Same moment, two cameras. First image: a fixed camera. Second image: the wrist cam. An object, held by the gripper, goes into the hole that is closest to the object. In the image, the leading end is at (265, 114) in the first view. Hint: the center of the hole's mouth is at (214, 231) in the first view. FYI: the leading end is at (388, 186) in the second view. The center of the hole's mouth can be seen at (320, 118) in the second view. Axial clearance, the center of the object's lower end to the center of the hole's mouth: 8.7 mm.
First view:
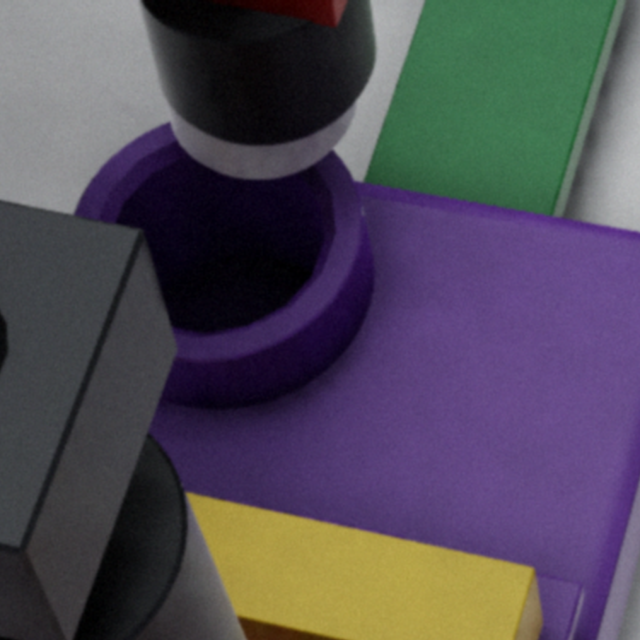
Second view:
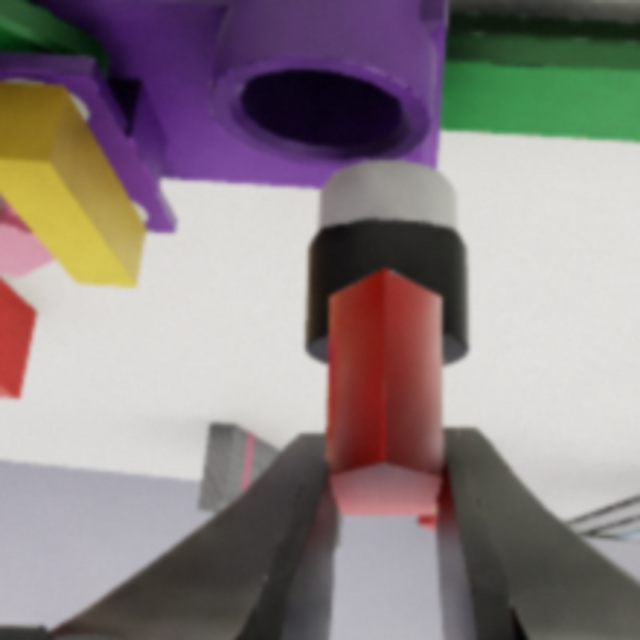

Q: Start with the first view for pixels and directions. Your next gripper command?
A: Swing the object's rear end 3° to the left and 3° nearer to the camera, pivoting on its leading end. Shift the object 9.3 mm to the left and 7.2 mm nearer to the camera. Then slide it straight in.

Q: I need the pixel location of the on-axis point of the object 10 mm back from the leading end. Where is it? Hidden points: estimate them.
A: (253, 55)

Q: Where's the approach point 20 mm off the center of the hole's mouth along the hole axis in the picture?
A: (181, 128)

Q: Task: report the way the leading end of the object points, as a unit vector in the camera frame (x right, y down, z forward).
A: [0.07, 0.54, 0.84]

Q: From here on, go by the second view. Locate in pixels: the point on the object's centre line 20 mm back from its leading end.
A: (387, 310)

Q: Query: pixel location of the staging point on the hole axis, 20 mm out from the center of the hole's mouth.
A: (306, 239)

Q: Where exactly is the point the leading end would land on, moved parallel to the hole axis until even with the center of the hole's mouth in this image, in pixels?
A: (392, 135)

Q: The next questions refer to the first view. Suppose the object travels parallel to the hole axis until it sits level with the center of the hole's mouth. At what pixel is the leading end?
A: (277, 159)

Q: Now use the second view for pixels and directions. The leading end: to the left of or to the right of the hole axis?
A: right

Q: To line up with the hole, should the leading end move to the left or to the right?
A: left
